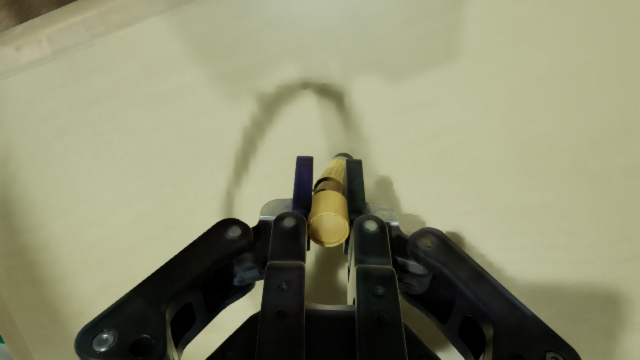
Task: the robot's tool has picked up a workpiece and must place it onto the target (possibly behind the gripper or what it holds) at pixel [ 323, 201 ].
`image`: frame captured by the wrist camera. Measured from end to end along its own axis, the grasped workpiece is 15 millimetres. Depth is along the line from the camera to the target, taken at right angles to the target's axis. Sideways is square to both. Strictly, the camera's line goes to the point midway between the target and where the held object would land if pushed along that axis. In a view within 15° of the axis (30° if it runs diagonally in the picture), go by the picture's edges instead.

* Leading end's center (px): (328, 206)
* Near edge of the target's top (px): (329, 190)
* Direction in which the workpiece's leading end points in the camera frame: [0.02, -0.50, 0.87]
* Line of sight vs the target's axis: 22°
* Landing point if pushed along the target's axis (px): (334, 193)
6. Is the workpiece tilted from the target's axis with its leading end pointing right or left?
Left
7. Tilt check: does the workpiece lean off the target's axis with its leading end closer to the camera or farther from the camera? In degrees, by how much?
9° closer
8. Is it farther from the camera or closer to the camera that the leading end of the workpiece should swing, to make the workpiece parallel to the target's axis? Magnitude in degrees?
9° farther
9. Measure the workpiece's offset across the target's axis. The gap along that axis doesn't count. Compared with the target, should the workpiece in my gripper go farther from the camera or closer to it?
It should go farther from the camera.
